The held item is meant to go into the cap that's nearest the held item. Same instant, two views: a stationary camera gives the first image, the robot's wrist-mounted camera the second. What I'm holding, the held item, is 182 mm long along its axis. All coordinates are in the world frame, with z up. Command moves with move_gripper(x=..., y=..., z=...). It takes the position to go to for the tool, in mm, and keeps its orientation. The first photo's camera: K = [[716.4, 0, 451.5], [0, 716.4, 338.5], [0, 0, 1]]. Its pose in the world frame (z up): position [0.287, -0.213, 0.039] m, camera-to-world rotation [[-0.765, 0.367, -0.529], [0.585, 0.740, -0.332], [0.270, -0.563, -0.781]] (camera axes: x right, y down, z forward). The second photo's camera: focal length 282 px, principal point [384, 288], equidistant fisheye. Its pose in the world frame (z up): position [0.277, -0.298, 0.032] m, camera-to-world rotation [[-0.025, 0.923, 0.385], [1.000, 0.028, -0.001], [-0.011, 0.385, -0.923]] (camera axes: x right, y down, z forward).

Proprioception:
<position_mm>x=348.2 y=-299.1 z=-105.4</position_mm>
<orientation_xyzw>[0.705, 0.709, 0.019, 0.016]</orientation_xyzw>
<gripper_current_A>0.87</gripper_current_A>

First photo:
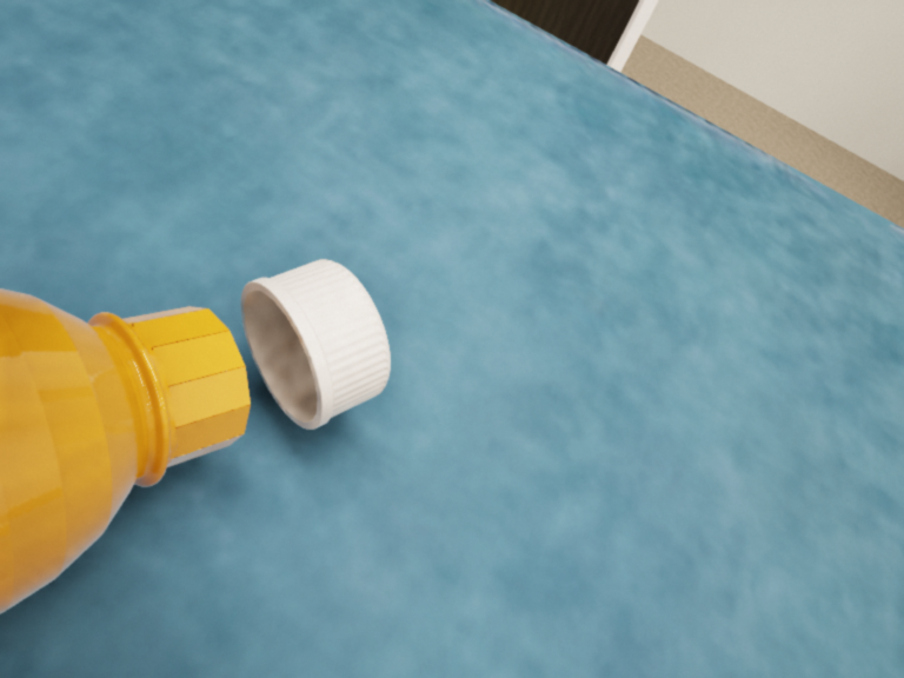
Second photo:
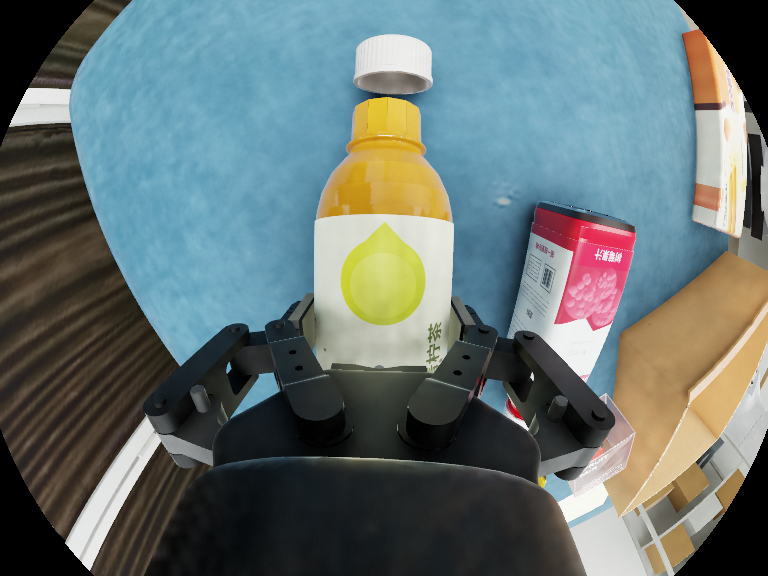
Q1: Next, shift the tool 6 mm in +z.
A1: move_gripper(x=348.2, y=-299.1, z=-99.4)
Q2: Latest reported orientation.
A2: [0.705, 0.709, 0.019, 0.016]
